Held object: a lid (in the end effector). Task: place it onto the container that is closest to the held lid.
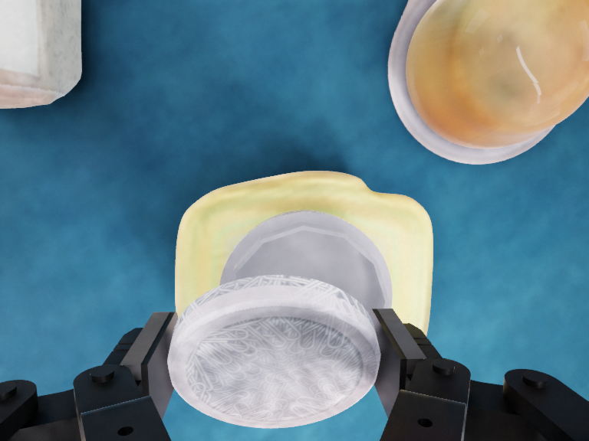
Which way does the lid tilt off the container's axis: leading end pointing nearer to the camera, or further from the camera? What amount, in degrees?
nearer, 27.9°
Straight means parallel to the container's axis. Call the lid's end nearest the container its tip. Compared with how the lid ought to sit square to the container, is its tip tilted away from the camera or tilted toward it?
Toward it
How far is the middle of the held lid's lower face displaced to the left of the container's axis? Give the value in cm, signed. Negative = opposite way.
1.1
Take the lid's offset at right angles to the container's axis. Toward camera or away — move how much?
6 mm toward the camera.
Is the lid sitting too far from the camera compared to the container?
Yes
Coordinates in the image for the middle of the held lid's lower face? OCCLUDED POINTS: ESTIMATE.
(275, 347)
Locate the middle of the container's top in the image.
(307, 306)
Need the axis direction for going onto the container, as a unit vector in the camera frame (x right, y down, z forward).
[-0.04, -0.17, 0.98]
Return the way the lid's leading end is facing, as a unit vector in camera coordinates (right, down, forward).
[-0.04, -0.61, 0.79]
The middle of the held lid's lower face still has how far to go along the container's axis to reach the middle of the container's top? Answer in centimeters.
1.6 cm
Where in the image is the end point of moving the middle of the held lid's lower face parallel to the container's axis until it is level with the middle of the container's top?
(275, 327)
